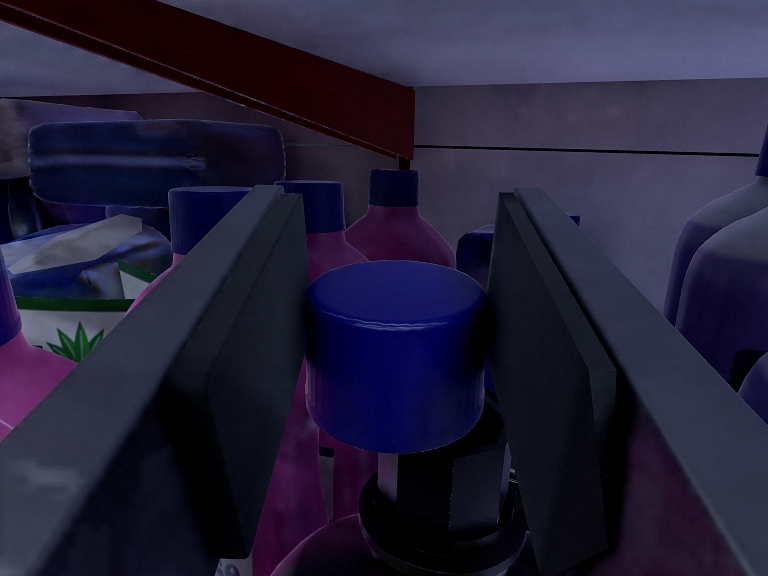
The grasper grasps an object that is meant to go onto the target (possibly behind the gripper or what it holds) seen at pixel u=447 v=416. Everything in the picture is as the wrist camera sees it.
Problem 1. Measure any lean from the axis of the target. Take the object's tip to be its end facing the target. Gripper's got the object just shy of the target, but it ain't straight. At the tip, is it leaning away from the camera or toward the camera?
Away
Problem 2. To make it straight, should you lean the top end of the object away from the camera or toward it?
away
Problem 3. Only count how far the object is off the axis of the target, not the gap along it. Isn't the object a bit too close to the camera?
Yes
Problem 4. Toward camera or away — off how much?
4 mm toward the camera.
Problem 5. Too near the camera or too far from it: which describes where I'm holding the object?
Too near the camera.
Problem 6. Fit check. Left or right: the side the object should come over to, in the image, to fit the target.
Right
